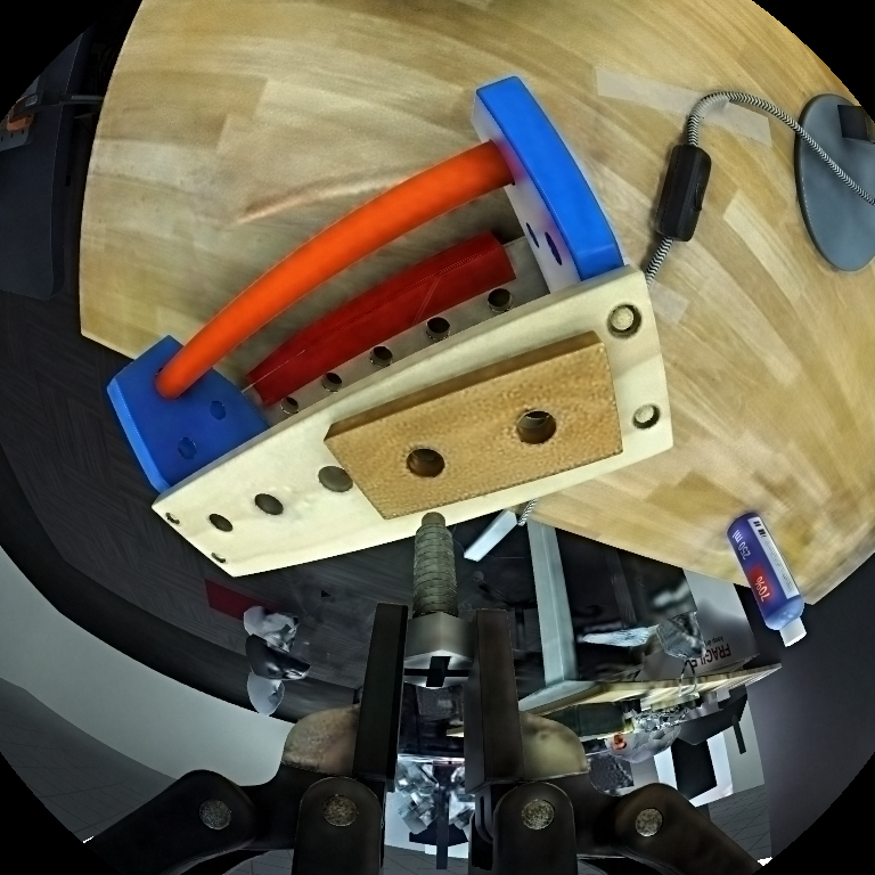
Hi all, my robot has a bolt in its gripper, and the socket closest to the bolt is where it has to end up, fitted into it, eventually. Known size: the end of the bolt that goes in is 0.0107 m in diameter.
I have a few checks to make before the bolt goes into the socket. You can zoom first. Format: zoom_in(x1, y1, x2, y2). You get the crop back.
zoom_in(310, 420, 550, 660)
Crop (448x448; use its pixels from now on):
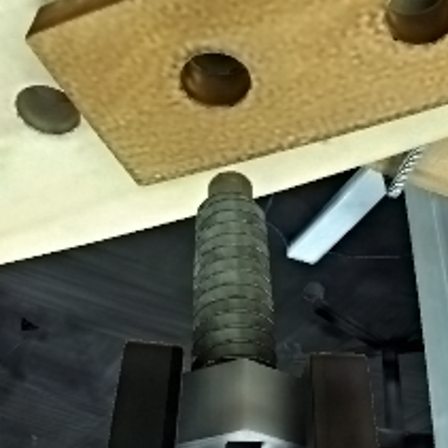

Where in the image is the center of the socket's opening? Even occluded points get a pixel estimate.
x=215, y=81

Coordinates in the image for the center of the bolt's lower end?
x=230, y=186

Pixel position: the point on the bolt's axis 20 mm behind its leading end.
x=232, y=276

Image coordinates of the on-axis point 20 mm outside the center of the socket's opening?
x=205, y=171

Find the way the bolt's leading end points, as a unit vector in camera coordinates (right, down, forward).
[-0.02, -0.47, 0.88]

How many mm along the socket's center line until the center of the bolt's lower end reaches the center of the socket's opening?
14.4 mm

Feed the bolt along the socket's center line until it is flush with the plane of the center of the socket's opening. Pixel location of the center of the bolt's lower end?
x=234, y=124

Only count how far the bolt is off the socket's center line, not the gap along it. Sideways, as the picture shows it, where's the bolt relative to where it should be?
Too far right

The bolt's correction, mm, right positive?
-4.0 mm

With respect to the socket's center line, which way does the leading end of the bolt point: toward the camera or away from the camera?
Away

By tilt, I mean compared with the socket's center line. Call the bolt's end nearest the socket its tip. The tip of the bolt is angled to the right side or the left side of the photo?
It is angled to the left side.

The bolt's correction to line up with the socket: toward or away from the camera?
Toward

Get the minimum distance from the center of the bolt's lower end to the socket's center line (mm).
10.7
